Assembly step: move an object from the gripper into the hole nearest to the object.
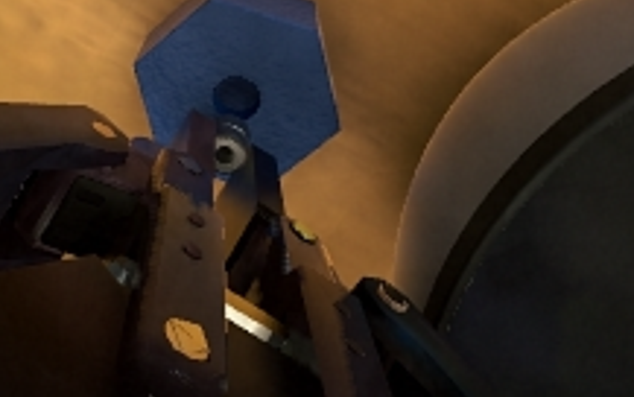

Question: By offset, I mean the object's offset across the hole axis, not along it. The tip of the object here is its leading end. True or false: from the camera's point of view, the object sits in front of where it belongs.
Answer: False
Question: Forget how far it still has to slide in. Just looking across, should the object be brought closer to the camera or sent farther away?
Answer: closer
